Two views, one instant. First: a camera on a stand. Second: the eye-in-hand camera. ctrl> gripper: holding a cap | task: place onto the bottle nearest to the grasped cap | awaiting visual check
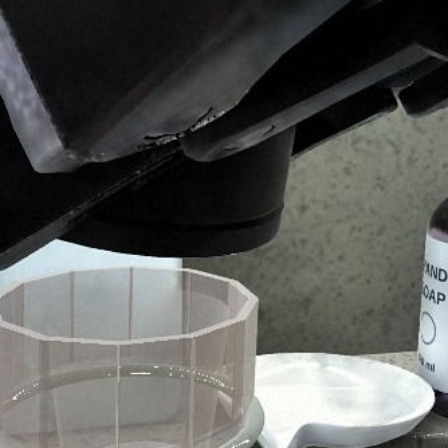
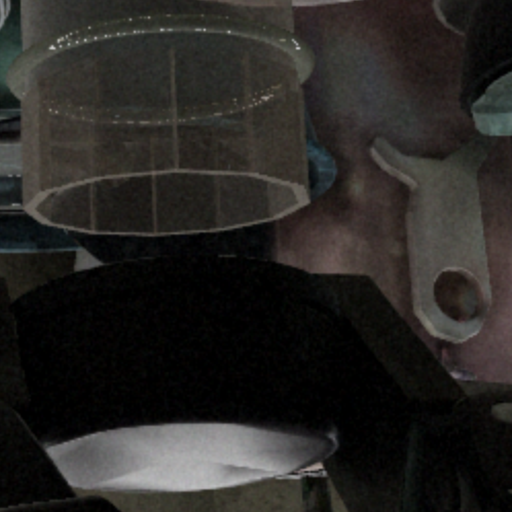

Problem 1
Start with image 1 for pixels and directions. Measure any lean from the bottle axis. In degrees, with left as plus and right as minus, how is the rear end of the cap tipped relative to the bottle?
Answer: -9°
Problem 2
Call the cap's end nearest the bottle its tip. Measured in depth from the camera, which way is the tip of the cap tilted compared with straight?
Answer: Away from the camera
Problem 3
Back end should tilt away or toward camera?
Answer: away
